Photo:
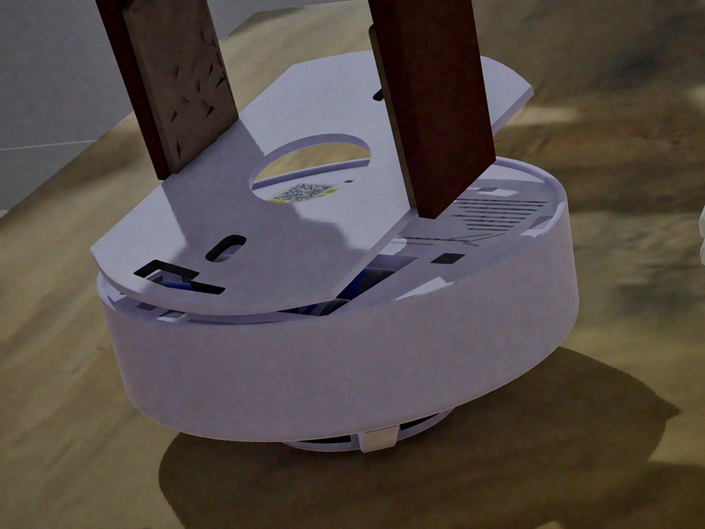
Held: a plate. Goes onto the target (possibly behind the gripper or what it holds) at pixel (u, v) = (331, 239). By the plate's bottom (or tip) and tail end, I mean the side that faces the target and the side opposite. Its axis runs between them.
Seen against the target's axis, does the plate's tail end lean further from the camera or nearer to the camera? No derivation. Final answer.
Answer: nearer
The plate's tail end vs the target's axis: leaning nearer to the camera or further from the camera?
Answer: nearer
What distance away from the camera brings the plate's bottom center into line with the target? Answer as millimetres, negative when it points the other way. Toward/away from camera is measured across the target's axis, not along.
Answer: 0.3
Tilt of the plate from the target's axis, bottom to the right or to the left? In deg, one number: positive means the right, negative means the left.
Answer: 5
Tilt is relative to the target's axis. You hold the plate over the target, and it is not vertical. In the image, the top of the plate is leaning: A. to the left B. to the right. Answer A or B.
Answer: A
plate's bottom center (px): [315, 176]
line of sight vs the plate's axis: 61°
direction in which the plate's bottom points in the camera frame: [0.24, 0.81, 0.53]
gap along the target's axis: 13.9 mm
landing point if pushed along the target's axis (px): [328, 240]
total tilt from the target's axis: 13°
